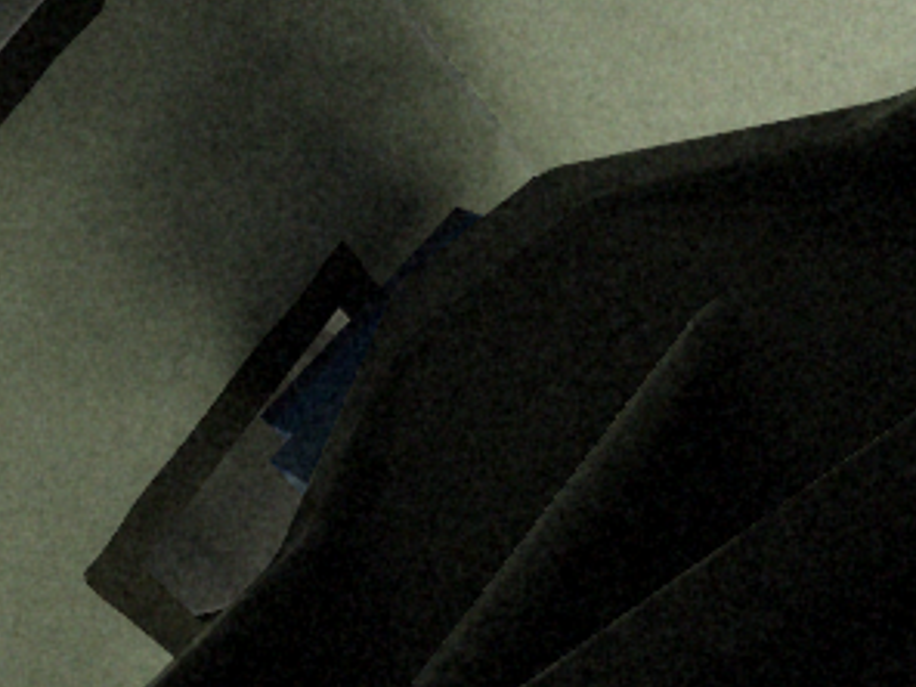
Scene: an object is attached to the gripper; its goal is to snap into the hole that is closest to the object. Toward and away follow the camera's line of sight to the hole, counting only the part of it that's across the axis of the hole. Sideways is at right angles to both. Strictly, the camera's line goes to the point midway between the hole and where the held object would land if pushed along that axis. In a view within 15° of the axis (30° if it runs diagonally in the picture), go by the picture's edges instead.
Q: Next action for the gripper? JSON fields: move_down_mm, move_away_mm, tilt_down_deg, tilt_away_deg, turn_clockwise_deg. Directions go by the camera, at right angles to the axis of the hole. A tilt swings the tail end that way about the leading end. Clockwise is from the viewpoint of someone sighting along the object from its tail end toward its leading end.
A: {"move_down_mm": 9.1, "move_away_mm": 0.4, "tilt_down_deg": 0, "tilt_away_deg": 19, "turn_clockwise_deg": 0}
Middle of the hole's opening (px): (288, 478)
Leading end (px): (404, 358)
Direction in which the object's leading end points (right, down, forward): [-0.39, 0.05, 0.92]
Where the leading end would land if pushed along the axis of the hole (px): (357, 335)
